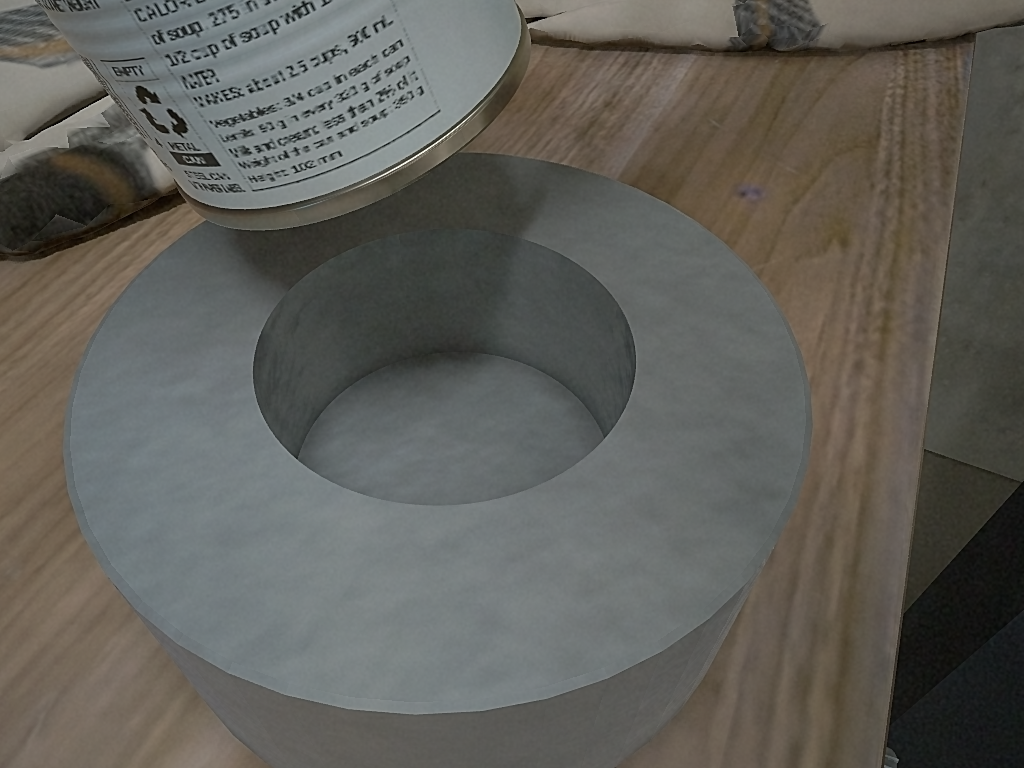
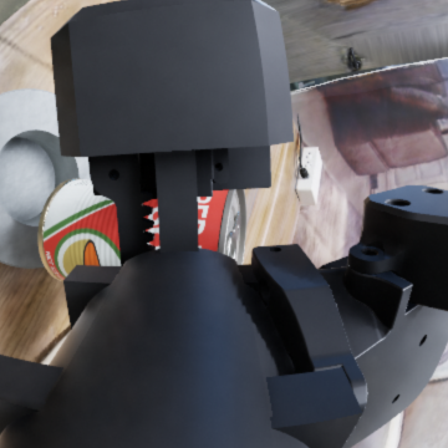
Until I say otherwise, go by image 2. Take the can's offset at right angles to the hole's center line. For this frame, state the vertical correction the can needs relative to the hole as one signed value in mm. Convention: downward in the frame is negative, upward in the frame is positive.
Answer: +33.4 mm

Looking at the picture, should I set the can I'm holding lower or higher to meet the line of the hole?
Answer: higher

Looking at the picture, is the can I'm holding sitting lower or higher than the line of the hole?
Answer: lower

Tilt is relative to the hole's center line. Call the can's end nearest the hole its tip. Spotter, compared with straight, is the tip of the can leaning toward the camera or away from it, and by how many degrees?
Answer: Toward the camera, 18.9°

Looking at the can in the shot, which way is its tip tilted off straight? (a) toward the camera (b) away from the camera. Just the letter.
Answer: a

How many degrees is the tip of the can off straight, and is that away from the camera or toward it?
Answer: 18.9°, toward the camera

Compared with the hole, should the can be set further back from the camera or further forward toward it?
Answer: Further forward

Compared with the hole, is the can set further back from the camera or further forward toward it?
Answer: Further back

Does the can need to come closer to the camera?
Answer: Yes.
